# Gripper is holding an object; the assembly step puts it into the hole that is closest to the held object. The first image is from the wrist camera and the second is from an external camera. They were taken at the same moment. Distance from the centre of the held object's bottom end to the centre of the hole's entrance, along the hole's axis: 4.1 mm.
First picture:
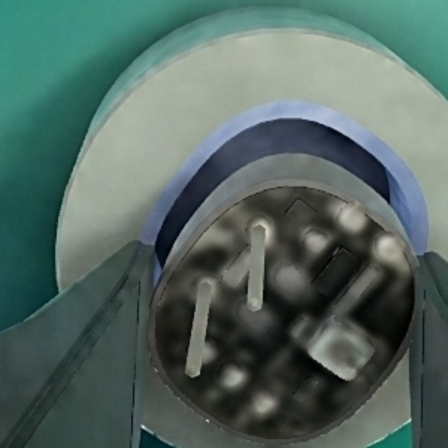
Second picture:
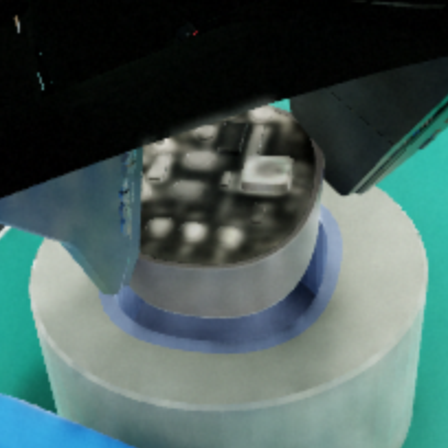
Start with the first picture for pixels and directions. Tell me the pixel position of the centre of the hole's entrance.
(282, 251)

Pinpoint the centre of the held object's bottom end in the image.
(285, 269)

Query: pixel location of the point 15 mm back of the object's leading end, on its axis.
(285, 338)

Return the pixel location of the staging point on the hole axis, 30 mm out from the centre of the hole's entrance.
(312, 360)

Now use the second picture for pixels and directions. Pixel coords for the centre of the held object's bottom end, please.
(218, 237)

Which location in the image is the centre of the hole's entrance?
(219, 259)

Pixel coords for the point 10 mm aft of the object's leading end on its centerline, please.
(211, 181)

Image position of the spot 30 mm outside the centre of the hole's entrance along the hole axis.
(204, 52)

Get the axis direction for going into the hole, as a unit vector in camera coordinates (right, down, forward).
[0.20, 0.72, 0.66]

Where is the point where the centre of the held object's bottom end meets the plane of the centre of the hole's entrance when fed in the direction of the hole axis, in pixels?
(220, 262)

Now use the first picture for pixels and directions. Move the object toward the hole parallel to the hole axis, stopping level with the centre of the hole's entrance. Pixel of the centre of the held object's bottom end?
(282, 257)

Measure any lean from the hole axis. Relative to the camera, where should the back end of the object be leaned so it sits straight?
Toward the camera

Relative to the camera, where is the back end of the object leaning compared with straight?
Away from the camera

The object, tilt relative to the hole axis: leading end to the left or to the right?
right

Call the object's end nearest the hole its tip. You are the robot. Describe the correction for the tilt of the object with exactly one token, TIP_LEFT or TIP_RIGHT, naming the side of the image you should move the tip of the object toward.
TIP_LEFT

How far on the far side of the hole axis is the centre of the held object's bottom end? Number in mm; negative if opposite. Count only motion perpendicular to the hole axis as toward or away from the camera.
1
